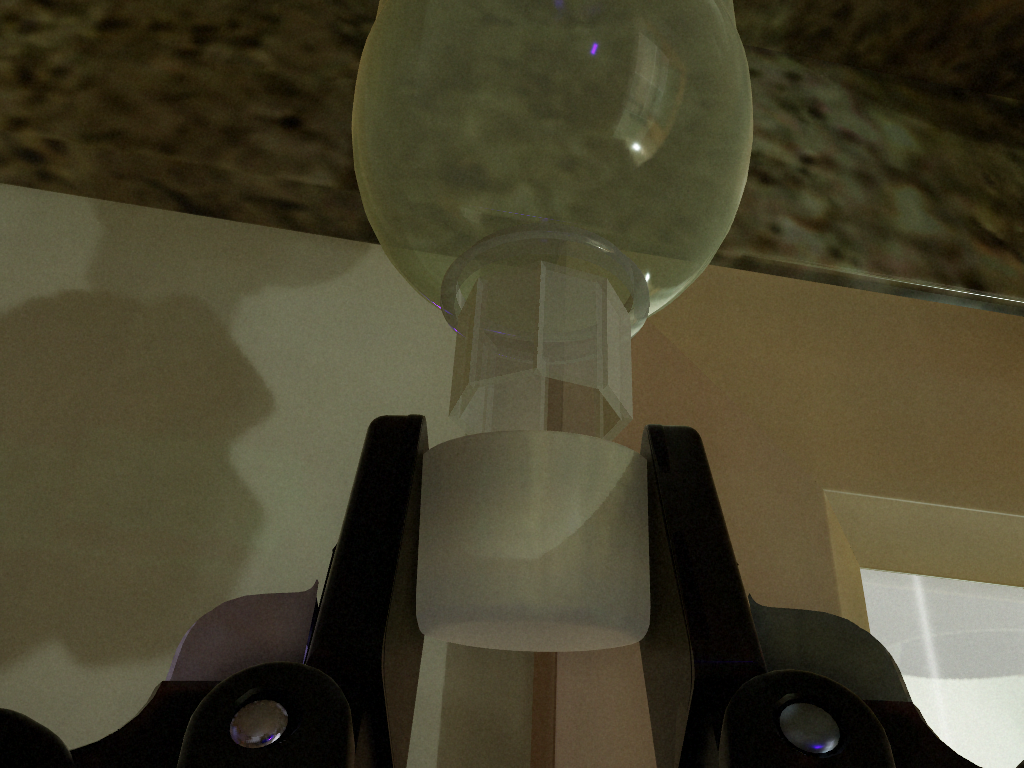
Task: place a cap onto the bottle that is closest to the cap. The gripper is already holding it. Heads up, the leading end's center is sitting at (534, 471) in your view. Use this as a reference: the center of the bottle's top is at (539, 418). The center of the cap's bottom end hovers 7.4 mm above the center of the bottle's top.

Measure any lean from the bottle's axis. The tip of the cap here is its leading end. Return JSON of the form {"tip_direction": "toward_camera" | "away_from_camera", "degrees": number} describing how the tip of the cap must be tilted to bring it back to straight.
{"tip_direction": "away_from_camera", "degrees": 8}

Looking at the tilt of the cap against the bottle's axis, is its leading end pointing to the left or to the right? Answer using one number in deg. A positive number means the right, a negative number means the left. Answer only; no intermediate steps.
-1

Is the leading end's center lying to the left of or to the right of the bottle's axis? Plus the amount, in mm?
0.4 mm left

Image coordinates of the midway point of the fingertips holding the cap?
(532, 480)

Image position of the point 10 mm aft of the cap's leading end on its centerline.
(532, 554)

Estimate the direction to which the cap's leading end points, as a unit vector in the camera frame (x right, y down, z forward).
[0.04, -0.91, 0.41]

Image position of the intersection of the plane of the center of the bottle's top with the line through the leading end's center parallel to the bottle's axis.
(537, 417)

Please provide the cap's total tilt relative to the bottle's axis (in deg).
8
